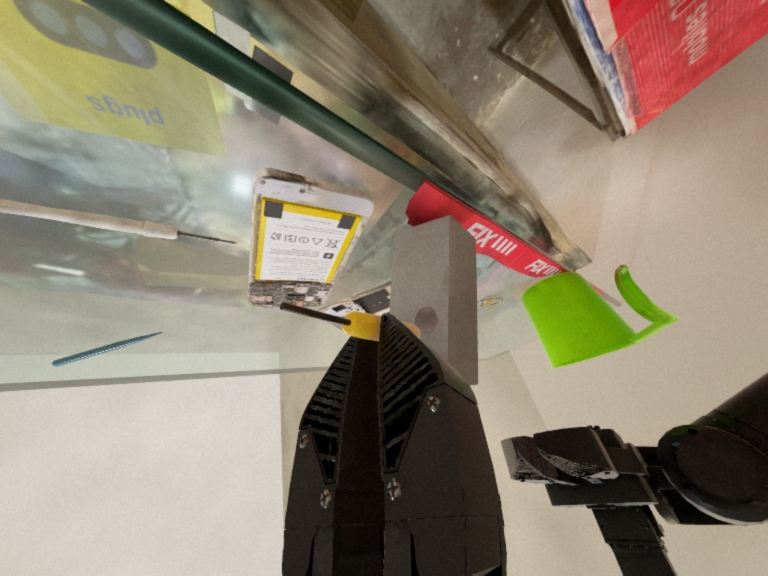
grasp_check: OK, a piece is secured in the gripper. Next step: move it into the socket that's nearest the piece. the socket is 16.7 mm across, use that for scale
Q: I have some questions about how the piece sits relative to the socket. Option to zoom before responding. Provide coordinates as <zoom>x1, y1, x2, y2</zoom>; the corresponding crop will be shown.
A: <zoom>350, 280, 470, 400</zoom>
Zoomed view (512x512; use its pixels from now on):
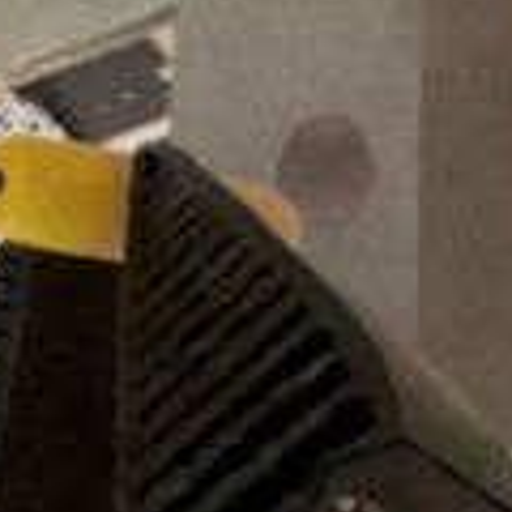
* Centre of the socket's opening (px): [325, 170]
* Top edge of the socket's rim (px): [334, 120]
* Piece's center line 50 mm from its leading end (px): [67, 196]
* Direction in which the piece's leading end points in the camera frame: [0.55, 0.24, 0.80]
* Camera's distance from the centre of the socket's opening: 17.9 cm
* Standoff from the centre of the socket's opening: 17.2 mm
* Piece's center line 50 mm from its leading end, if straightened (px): [24, 193]
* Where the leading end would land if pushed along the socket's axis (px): [331, 245]

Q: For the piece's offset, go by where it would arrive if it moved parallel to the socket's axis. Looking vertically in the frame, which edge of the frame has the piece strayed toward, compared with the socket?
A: The bottom edge

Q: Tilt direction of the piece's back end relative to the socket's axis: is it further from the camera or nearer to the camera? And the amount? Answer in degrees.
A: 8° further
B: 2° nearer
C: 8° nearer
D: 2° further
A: C

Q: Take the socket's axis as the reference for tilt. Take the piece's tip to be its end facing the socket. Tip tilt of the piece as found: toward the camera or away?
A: As found, the tip is tilted 8° away from the camera.

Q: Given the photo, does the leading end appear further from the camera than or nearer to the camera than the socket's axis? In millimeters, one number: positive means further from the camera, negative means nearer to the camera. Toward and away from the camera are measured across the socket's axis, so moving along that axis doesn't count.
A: -3.9

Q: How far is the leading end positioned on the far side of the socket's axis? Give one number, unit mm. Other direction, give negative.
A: -3.9
